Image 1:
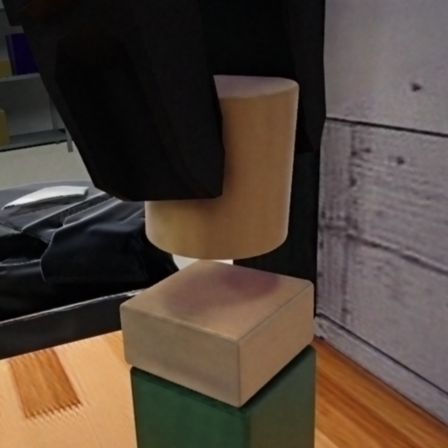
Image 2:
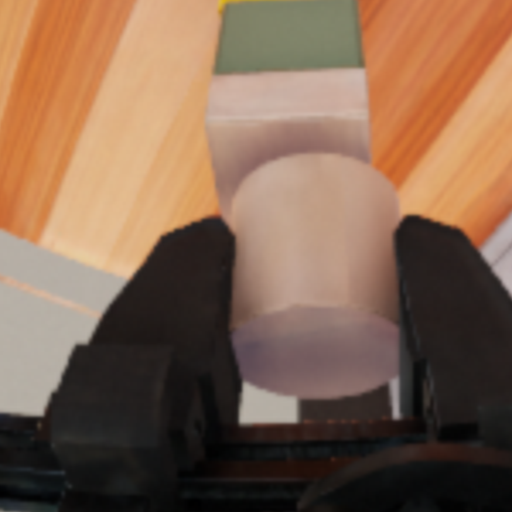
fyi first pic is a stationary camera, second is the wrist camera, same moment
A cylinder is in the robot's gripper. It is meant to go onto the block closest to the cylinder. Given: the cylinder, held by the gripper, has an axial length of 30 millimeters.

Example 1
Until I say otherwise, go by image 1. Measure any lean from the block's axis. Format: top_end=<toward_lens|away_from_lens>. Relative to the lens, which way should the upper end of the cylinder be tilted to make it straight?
top_end=away_from_lens
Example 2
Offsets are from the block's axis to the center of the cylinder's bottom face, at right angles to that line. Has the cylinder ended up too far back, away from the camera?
Yes
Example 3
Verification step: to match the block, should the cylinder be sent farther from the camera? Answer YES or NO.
NO
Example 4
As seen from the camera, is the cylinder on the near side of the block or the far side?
far
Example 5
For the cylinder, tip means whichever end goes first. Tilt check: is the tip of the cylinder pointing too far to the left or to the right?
left
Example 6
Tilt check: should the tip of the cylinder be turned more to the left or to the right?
right
